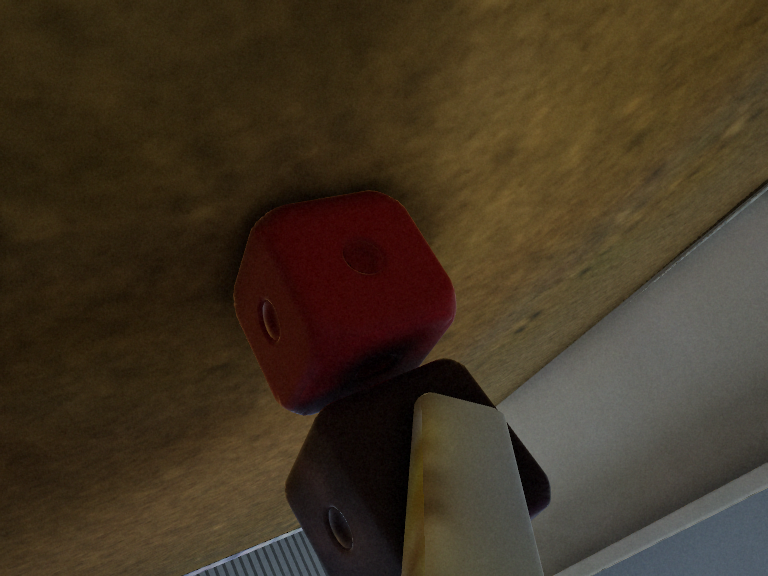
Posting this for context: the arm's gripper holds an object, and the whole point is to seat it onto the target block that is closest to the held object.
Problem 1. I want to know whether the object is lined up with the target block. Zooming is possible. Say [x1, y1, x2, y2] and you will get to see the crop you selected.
[210, 226, 560, 576]
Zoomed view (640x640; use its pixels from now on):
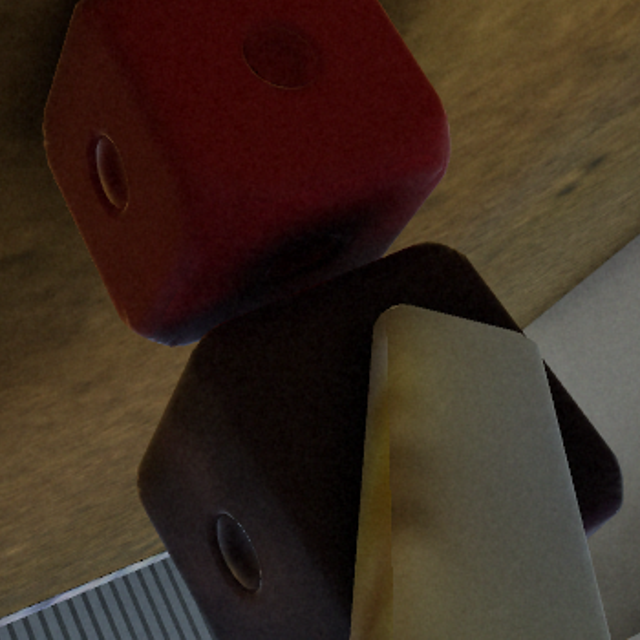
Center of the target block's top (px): (304,259)
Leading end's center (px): (282,352)
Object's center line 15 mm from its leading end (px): (353,461)
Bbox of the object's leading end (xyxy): [123, 222, 447, 477]
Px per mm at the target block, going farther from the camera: 2.8
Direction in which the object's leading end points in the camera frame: [-0.53, -0.73, 0.43]
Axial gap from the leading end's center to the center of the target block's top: 4.8 mm
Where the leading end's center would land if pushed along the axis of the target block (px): (264,316)
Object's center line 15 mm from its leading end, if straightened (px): (343,468)
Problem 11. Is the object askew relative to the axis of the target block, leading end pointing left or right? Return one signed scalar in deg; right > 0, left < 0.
-5
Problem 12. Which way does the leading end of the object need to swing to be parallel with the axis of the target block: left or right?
Right
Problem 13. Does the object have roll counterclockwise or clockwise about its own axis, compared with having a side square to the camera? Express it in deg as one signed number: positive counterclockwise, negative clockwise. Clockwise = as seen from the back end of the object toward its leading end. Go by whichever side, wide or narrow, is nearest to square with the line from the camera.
-31
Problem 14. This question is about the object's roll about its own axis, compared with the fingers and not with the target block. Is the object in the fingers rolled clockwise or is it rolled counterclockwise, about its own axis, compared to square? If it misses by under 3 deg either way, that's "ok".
ok
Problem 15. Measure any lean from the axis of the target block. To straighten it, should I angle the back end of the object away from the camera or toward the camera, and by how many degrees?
Away from the camera, 3 degrees
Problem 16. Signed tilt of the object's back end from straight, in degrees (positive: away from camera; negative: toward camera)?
-3°
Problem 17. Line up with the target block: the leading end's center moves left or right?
Right
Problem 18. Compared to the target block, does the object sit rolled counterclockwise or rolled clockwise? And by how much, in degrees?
Clockwise, 1 deg
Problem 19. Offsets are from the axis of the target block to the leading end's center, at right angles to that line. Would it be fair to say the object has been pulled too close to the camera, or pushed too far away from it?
pushed
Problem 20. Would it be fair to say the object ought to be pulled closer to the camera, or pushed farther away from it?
pulled
